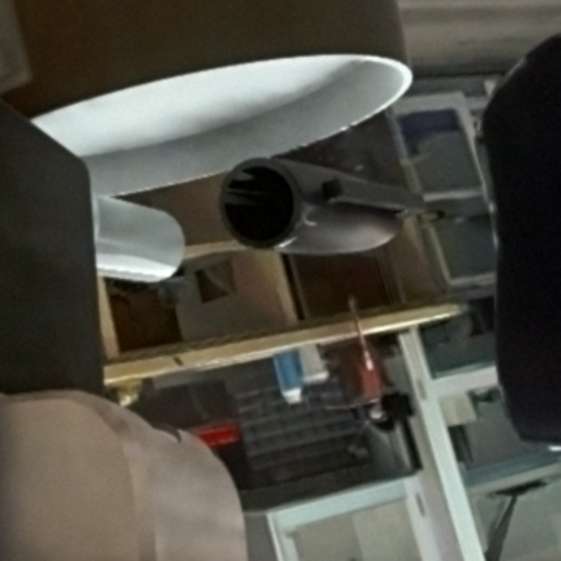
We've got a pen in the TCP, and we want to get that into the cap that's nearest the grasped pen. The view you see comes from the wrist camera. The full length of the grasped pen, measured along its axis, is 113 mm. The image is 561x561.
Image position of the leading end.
[151, 245]
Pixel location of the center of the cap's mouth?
[258, 203]
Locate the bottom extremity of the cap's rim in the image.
[256, 241]
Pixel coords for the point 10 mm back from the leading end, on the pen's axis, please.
[116, 238]
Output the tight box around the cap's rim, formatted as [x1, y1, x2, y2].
[224, 165, 294, 241]
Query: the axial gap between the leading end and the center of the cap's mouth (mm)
20.7
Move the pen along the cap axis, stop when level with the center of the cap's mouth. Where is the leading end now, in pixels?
[227, 249]
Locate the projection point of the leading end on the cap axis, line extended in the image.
[185, 194]
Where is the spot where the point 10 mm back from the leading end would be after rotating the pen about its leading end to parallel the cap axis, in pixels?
[108, 243]
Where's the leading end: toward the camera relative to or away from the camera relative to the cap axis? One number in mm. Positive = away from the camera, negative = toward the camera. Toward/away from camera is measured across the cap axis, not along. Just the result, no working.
4.3
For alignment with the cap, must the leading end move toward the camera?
Yes
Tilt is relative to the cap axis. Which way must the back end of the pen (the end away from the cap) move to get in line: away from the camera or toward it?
Away from the camera
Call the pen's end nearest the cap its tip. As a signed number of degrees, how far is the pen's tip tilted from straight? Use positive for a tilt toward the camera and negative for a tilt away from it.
-5.9°
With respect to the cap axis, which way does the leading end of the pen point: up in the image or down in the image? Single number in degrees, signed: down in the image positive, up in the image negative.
3.8
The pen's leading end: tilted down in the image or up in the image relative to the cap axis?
Down
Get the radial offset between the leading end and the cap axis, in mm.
7.9
